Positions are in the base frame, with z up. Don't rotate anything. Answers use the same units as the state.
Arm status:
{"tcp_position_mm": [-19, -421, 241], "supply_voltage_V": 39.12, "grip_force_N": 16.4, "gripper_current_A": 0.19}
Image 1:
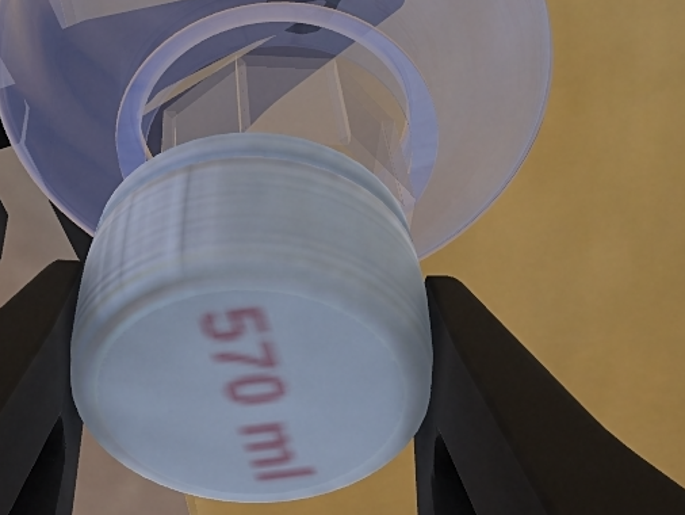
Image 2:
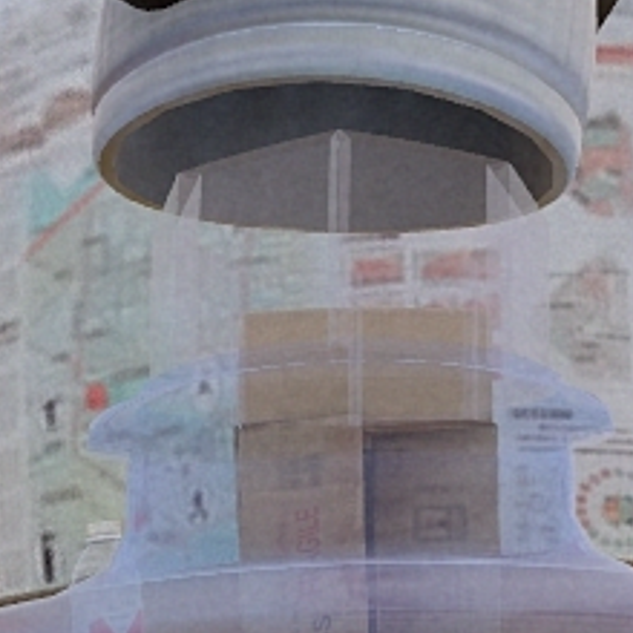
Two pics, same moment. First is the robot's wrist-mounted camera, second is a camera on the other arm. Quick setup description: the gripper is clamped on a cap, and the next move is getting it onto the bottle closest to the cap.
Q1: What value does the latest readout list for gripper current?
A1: 0.19 A

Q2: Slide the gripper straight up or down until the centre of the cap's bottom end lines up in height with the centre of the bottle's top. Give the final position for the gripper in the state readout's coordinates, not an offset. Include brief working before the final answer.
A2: Now at [-19, -421, 241]
Move by [0, 0, -3]
x: -19 + 0 = -19
y: -421 + 0 = -421
z: 241 - 3 = 238
So: [-19, -421, 238]

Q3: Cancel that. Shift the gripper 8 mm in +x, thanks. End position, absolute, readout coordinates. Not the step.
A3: [-11, -421, 241]
